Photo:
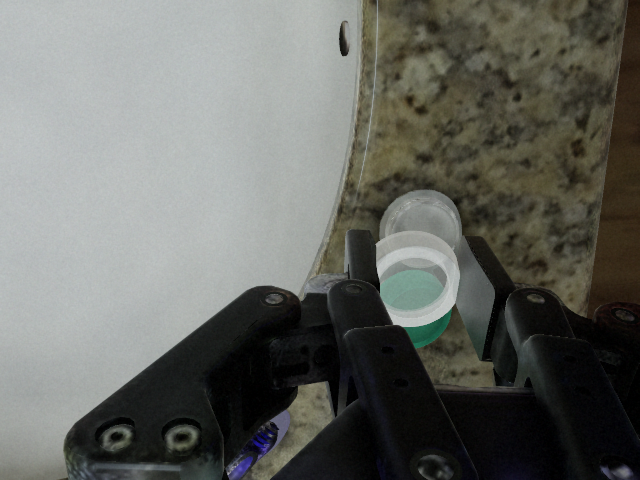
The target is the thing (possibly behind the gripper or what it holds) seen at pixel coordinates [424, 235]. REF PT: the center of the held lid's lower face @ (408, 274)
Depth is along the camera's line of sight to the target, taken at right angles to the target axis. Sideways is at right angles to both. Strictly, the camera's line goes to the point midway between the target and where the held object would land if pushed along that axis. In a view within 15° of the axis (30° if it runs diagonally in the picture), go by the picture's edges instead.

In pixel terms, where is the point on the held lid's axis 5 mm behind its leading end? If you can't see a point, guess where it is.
(411, 282)
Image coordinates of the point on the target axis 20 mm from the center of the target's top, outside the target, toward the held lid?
(439, 257)
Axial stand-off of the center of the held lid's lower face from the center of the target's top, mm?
28.7 mm
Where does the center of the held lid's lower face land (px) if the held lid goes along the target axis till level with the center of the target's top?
(391, 240)
